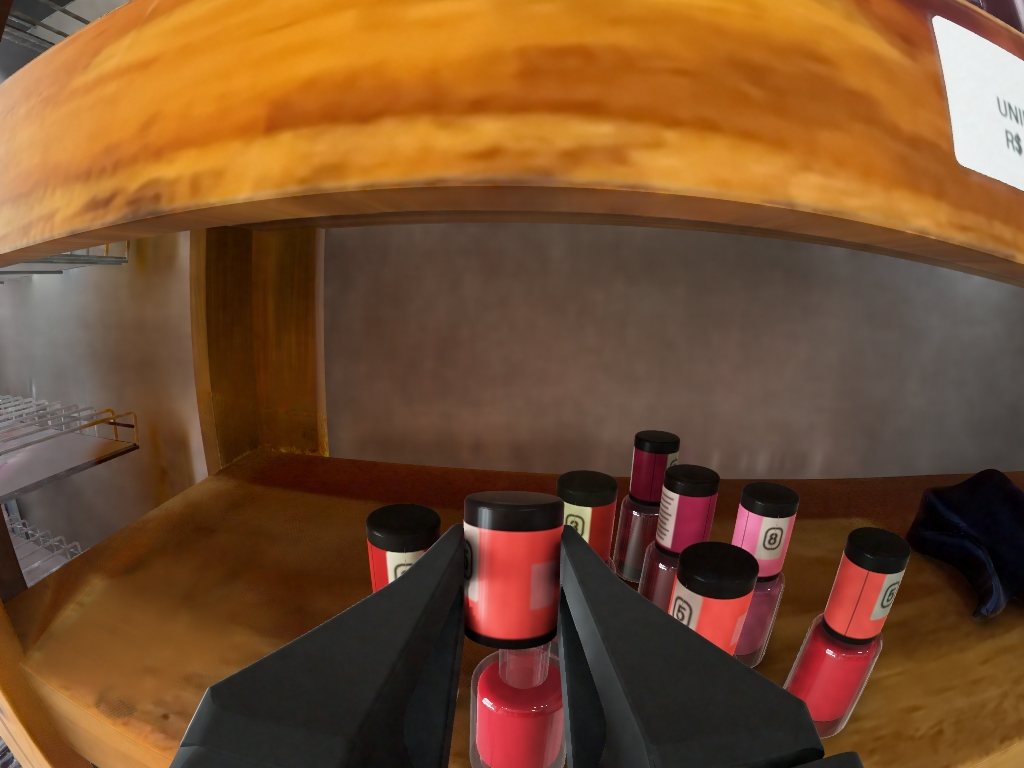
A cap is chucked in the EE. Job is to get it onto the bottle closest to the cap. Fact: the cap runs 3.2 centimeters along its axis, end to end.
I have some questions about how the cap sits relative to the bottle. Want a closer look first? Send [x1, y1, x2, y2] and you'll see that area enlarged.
[370, 418, 720, 768]
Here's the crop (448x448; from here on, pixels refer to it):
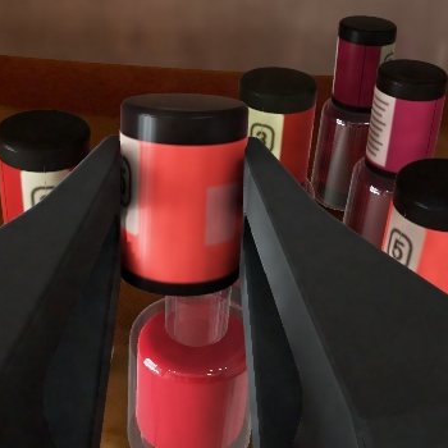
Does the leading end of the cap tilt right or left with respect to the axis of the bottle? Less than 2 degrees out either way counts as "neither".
neither
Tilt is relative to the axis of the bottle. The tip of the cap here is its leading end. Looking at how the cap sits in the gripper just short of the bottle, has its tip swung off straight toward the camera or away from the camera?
Its tip has swung 15° toward the camera.
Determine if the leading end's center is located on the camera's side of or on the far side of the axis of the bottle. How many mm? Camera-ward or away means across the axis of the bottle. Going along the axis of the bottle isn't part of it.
8.0 mm to the camera's side
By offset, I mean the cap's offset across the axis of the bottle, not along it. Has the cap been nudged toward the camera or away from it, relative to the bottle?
Toward it
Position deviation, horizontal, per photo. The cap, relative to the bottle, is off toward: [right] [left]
Left
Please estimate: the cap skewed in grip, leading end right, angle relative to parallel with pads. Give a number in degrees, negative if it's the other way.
-1
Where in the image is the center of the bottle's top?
(198, 285)
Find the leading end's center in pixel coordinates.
(179, 270)
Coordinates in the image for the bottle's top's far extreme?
(199, 265)
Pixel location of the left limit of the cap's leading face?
(119, 267)
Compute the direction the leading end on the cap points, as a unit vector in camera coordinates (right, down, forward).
[-0.03, 1.00, -0.07]
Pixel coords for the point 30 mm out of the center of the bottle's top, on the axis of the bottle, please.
(206, 158)
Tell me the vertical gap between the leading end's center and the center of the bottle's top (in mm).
10.2
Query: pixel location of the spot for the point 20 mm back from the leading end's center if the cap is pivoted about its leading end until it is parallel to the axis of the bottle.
(183, 179)
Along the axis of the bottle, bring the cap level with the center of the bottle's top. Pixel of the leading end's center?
(177, 310)
